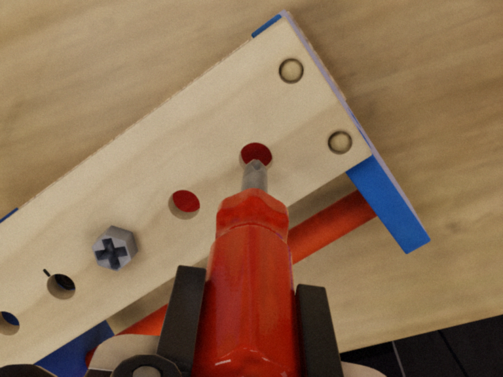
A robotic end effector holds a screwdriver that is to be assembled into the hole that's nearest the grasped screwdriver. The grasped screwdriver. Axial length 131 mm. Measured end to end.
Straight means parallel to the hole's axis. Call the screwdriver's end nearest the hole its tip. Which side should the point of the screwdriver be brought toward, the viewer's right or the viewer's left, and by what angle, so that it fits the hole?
The viewer's right, 4°
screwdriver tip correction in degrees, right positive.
4
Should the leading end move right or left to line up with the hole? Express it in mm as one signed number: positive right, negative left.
-1
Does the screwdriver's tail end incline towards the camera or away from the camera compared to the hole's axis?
Away
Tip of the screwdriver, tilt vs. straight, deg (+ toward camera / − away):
4°
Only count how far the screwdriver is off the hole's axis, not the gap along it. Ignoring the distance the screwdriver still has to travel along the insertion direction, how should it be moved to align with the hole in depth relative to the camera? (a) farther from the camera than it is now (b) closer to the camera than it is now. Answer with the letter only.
a
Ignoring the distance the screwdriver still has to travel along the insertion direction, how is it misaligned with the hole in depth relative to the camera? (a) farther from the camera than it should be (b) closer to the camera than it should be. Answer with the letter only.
b
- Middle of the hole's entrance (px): (255, 158)
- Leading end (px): (255, 163)
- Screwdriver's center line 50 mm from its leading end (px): (252, 217)
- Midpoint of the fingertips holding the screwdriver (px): (245, 309)
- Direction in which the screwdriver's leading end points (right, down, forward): [0.03, -0.41, 0.91]
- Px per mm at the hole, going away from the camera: 2.2
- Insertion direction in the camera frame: [0.08, -0.34, 0.94]
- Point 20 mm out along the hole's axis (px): (251, 172)
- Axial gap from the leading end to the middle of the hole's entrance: 9 mm
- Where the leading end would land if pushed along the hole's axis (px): (257, 157)
